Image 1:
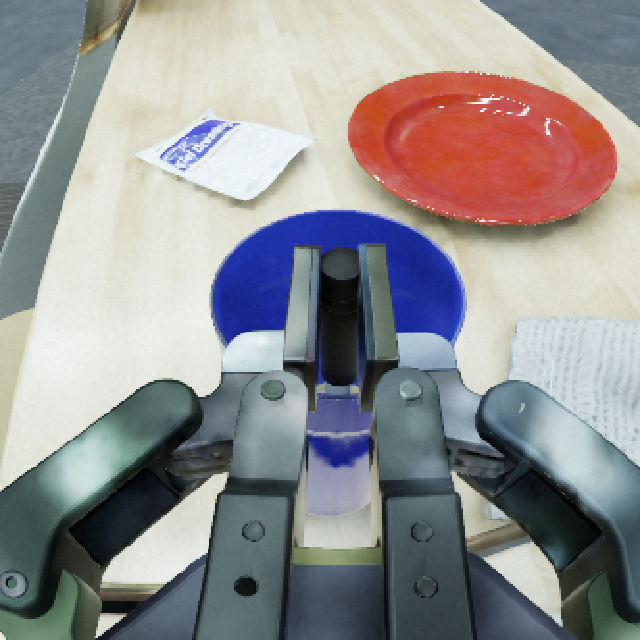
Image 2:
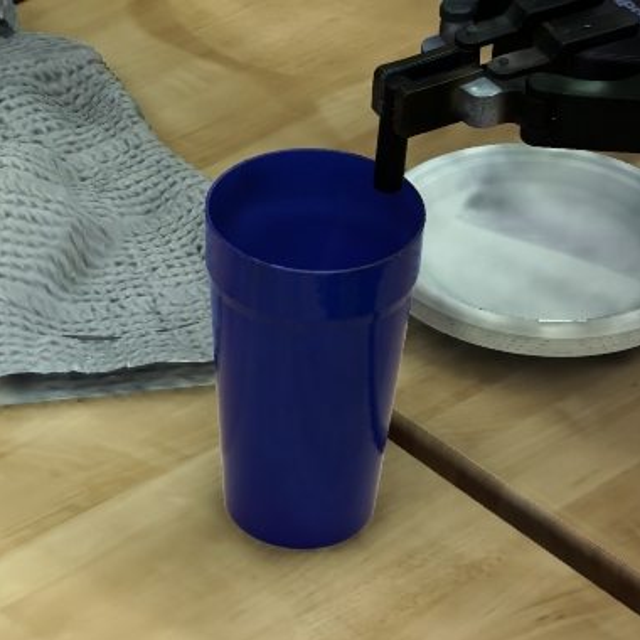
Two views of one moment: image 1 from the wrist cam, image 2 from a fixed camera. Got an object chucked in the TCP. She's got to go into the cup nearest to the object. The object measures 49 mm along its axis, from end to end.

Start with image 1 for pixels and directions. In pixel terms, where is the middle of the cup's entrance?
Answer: (338, 289)

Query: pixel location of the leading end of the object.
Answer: (340, 369)

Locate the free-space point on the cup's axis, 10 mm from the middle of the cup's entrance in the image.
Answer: (339, 269)

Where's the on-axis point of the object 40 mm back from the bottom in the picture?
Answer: (342, 284)

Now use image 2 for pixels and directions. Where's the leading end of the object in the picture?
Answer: (387, 184)

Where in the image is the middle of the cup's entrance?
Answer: (315, 208)

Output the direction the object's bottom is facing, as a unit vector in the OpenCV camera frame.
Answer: [-0.02, 0.79, 0.61]

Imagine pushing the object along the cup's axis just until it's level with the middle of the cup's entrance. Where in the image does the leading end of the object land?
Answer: (387, 186)

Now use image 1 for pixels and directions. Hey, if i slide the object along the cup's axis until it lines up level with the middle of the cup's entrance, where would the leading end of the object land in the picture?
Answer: (340, 370)

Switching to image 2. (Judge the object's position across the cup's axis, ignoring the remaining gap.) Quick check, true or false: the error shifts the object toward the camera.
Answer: False

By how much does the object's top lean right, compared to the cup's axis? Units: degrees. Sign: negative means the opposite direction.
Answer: 2

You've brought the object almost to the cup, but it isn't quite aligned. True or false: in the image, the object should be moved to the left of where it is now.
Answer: True

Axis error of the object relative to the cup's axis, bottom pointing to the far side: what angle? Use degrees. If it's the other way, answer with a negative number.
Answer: 0
